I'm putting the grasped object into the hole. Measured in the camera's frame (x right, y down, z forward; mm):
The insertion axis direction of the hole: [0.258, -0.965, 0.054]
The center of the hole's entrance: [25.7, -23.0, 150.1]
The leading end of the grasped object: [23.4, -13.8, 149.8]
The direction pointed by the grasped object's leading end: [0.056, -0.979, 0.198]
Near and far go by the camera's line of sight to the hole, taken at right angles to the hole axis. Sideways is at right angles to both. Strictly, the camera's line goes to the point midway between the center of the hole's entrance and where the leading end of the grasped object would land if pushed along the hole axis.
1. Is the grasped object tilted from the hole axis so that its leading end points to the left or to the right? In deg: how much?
Left, 12 degrees
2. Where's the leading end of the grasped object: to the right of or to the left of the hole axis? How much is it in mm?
Right, 0.1 mm
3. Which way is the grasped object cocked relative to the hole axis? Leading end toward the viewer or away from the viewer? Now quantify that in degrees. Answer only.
Away, 7 degrees
